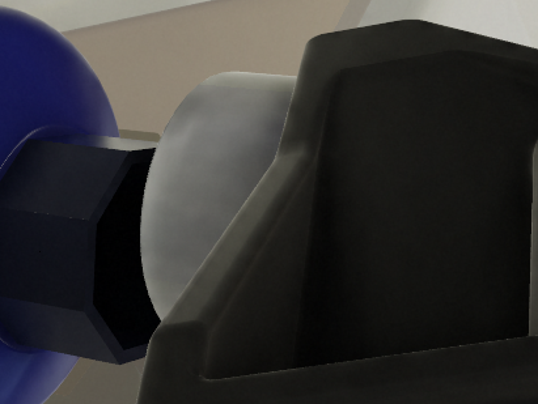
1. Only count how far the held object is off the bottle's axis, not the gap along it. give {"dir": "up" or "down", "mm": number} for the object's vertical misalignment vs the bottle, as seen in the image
{"dir": "up", "mm": 5.8}

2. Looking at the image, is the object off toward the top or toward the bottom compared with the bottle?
It's off toward the top of the image.

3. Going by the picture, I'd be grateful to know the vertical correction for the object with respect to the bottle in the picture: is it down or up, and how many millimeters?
Down, 5.8 mm

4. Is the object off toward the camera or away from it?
away

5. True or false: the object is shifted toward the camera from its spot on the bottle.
False

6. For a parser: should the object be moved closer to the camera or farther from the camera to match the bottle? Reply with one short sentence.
It should be moved closer to the camera.
